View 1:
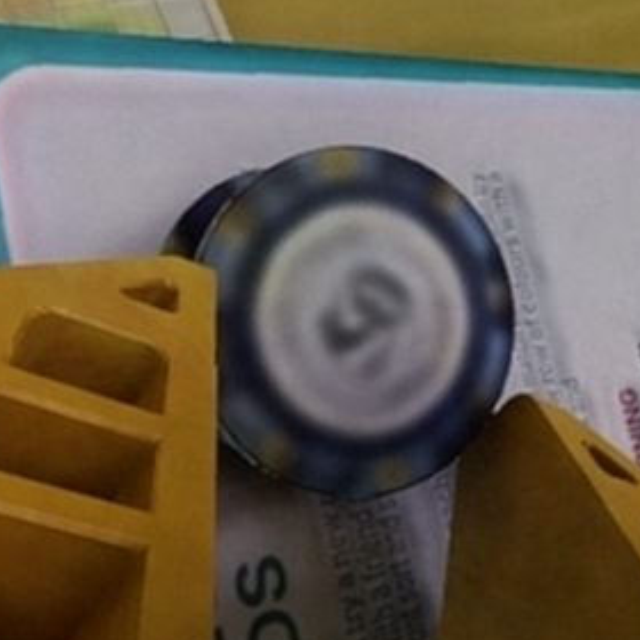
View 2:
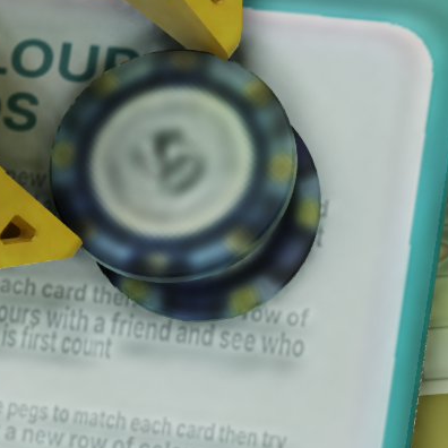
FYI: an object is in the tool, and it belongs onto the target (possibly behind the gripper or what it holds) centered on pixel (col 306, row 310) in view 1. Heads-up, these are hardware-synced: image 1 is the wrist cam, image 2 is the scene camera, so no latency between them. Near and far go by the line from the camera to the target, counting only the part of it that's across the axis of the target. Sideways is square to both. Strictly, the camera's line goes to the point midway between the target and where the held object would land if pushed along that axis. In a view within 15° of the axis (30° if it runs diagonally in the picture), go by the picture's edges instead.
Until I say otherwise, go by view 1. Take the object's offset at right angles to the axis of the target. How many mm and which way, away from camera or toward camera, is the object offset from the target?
3.4 mm toward the camera.
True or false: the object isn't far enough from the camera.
True
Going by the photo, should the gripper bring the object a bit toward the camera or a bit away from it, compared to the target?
A bit away from the camera, 3.4 mm.
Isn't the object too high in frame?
No
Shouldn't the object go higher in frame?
Yes
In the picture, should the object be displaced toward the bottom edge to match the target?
No
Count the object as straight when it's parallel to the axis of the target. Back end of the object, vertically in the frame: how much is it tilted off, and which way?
6°, down
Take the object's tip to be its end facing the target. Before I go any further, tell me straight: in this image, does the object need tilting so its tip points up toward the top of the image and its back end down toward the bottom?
No
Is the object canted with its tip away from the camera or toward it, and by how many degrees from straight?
Tip away from the camera, 12°
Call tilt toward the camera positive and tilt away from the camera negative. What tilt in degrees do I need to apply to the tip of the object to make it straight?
+12°
